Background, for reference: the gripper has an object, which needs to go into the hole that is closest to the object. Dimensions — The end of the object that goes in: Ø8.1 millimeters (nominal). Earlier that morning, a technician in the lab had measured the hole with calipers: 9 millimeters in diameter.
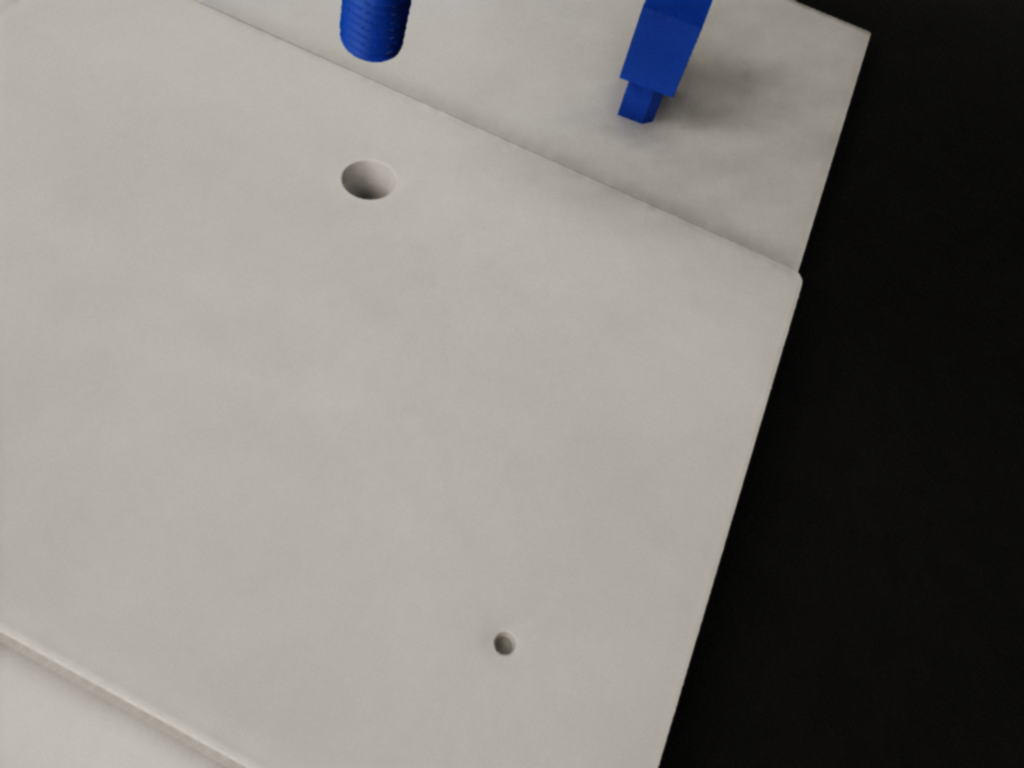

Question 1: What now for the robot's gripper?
Tilt the object's top 7° to the left and 12° away from the viewer, pivoting on its lower end. Shift the object 0.6 mm to the left and 5.9 mm away from the viewer. Then slide it straight in.
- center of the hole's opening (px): (369, 178)
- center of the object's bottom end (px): (371, 37)
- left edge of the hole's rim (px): (342, 177)
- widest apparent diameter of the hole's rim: 54 px
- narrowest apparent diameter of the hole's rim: 38 px
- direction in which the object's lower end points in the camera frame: [-0.29, 0.30, 0.91]
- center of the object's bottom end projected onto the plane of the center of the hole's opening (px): (373, 205)
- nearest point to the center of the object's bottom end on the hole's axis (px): (365, 8)
